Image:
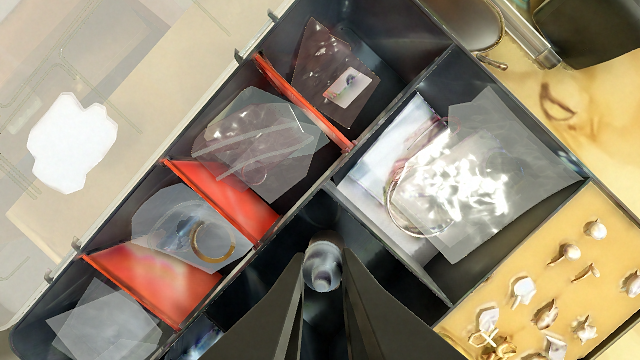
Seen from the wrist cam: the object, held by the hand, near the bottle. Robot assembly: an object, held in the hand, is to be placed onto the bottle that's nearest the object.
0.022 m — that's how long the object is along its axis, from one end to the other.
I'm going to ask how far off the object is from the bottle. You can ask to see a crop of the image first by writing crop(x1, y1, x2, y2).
crop(240, 190, 380, 330)
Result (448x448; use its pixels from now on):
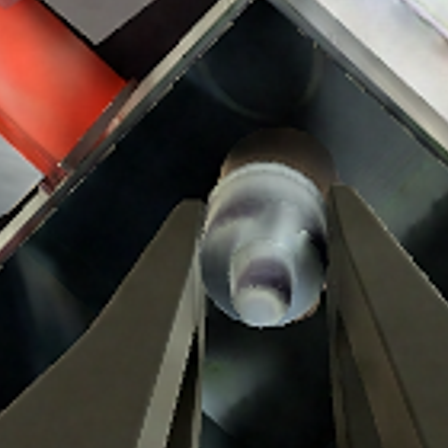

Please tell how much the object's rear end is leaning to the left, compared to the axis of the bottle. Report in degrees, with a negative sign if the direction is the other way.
0

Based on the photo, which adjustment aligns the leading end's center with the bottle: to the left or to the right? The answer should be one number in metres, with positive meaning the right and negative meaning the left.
0.0019

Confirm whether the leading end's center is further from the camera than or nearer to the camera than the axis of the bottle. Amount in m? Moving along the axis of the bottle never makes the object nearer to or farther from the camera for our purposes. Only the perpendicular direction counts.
Nearer, 0.0092 m
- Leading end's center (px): (267, 222)
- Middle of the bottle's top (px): (279, 281)
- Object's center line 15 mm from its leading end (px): (264, 274)
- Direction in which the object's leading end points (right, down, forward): [0.04, -0.09, 1.00]
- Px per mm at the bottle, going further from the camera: 7.1
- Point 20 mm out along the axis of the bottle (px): (277, 363)
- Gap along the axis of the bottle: 0.0026 m
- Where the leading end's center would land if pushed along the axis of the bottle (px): (267, 215)
